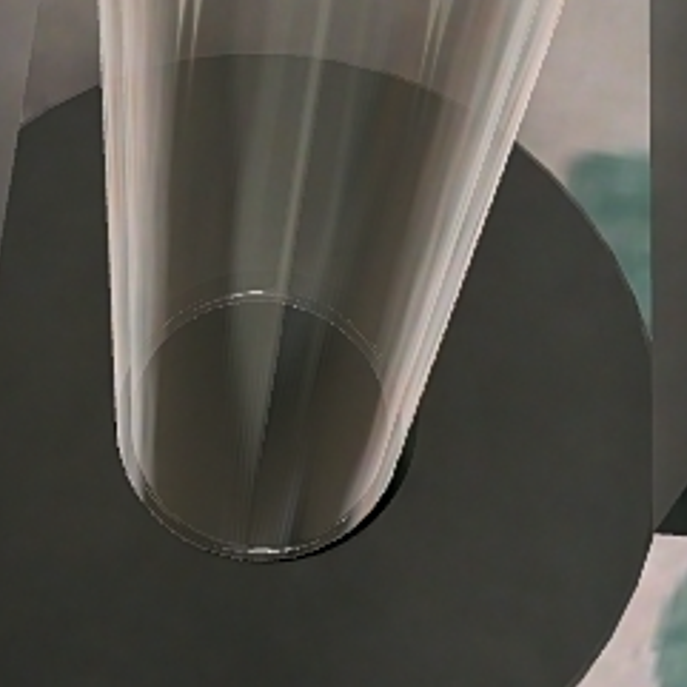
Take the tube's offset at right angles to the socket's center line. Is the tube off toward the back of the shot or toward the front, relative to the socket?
Toward the front
